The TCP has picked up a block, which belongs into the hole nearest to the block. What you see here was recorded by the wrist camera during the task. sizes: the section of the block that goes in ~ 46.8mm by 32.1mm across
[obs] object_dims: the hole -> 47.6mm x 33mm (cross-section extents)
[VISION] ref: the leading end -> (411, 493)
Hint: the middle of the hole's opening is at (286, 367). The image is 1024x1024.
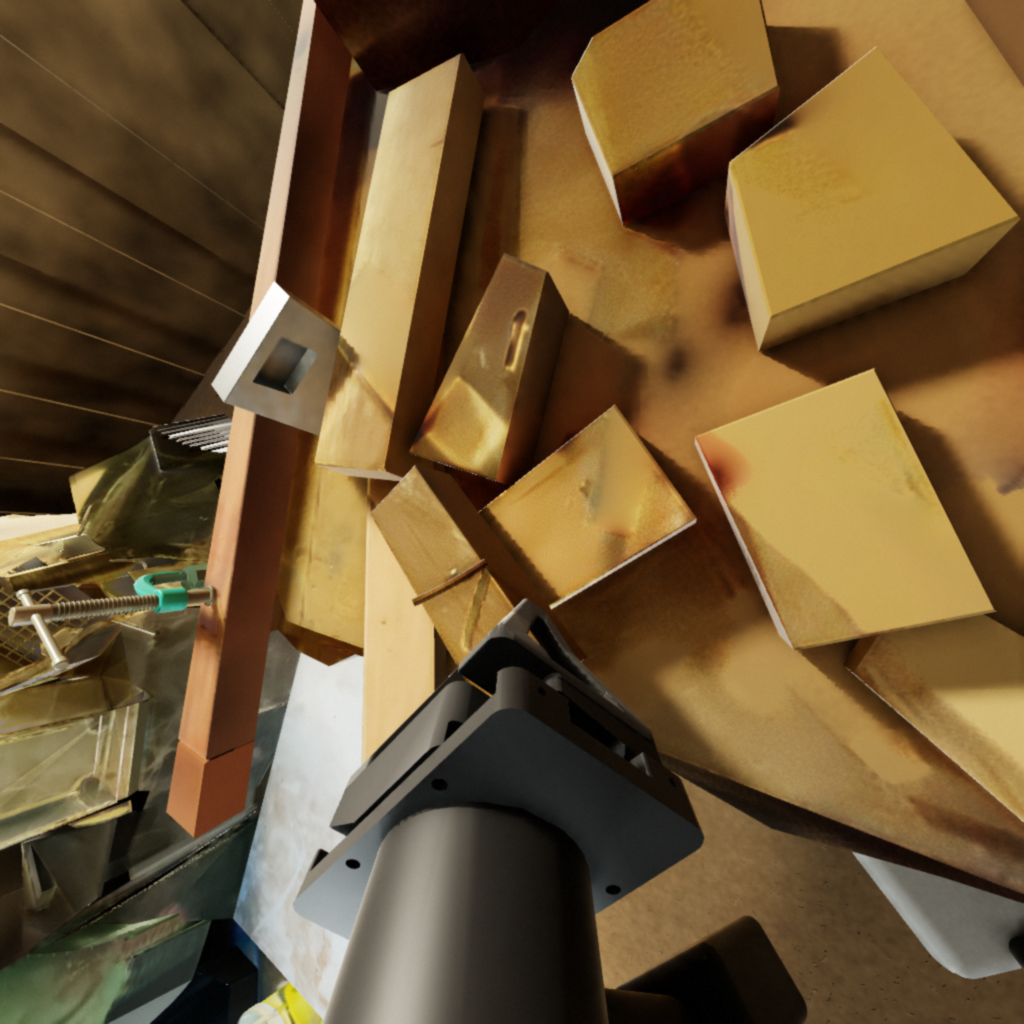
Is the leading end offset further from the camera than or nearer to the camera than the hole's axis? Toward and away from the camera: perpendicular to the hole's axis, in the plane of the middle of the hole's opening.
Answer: Nearer
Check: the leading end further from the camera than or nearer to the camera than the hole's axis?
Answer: Nearer
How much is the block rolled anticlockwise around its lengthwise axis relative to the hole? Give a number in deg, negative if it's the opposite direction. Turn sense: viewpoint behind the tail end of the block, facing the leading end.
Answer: 0
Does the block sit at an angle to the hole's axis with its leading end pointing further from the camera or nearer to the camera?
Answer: Further
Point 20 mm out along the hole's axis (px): (297, 379)
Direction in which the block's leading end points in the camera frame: [-0.55, -0.72, 0.42]
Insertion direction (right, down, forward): [-0.66, -0.65, 0.37]
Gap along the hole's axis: 182 mm
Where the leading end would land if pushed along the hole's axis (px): (285, 352)
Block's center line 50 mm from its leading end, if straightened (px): (459, 546)
